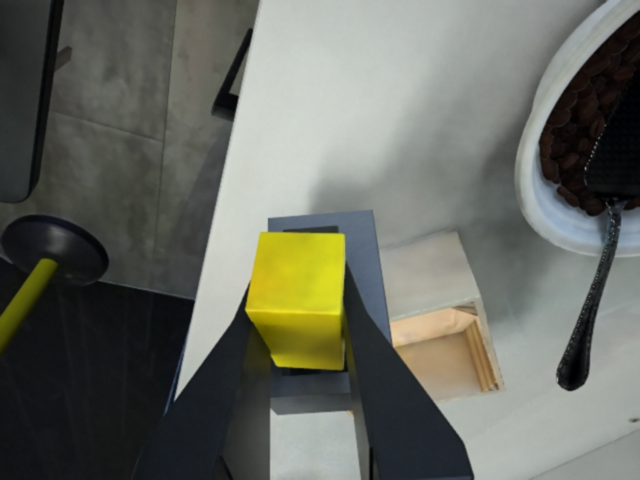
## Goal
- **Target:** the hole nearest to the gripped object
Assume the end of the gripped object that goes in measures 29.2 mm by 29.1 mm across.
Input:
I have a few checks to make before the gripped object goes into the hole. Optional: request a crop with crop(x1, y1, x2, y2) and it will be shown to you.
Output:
crop(230, 240, 420, 430)
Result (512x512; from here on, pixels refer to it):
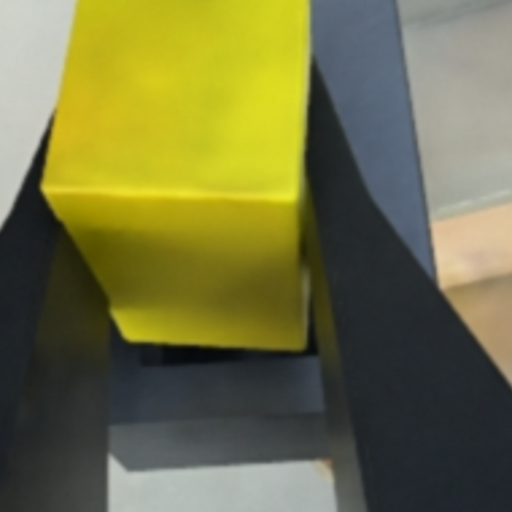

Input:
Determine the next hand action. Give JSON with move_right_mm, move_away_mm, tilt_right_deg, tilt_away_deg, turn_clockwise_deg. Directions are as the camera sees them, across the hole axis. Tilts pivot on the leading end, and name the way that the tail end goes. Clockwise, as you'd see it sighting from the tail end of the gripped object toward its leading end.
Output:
{"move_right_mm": 0.5, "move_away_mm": 0.1, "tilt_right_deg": 0, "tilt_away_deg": -1, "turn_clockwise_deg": -7}

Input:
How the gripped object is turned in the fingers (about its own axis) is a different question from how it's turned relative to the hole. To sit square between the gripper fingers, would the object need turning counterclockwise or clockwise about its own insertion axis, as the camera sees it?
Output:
Counterclockwise

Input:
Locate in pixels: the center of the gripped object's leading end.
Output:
[222, 258]

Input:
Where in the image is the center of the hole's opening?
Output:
[228, 270]

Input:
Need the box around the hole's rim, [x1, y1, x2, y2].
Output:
[139, 181, 326, 367]

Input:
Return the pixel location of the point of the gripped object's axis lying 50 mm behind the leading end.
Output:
[186, 120]

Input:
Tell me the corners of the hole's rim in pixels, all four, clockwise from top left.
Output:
[140, 193], [310, 181], [326, 355], [139, 367]

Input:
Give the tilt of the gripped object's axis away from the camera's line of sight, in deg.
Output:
20.5°

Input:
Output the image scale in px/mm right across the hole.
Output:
5.9

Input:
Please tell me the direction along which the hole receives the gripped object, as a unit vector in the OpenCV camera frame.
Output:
[0.08, 0.54, 0.84]

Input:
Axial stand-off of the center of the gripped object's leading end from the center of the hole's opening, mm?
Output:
7.1 mm

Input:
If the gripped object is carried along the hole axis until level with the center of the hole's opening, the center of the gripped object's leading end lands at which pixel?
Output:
[226, 272]
